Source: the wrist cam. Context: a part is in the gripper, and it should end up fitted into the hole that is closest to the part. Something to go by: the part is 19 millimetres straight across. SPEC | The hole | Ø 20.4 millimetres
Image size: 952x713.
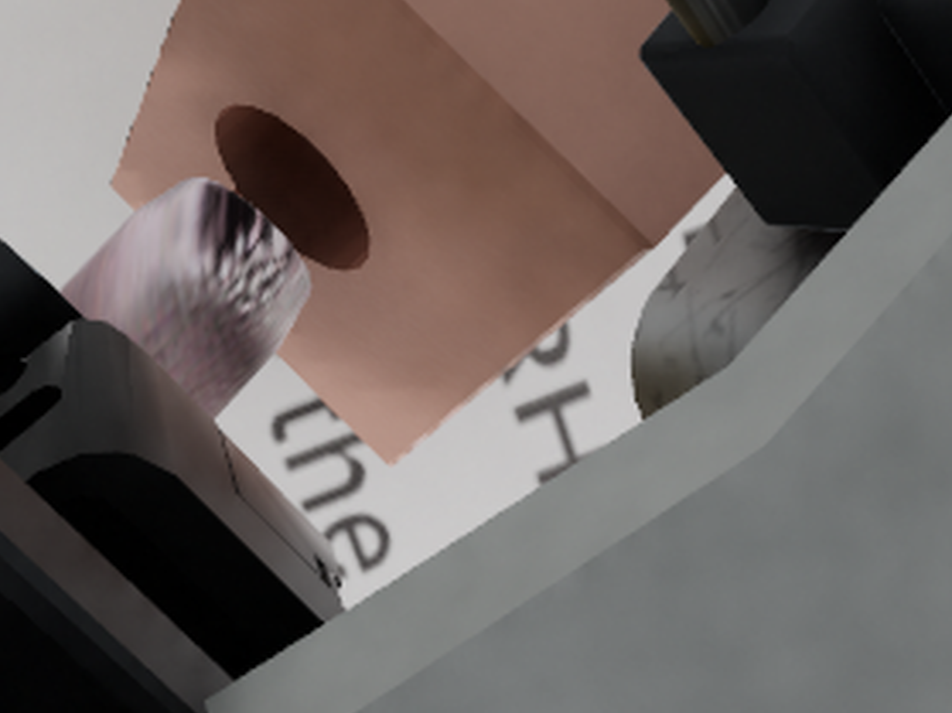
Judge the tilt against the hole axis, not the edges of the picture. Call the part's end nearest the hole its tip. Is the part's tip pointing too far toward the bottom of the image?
No
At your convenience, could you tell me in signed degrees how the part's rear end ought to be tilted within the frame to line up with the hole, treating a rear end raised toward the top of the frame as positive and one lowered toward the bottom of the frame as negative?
+5°
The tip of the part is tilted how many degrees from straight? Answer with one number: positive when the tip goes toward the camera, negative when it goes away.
+9°
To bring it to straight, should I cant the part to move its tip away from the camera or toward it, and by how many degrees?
Tip away from the camera, 9°
